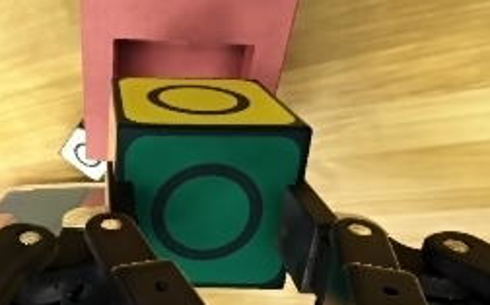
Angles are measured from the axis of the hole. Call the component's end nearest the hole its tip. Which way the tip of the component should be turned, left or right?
It should be turned to the right.
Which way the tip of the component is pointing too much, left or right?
It points too much to the left.
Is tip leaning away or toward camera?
away
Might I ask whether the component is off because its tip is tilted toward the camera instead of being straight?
No
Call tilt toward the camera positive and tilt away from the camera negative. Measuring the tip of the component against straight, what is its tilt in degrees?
-18°
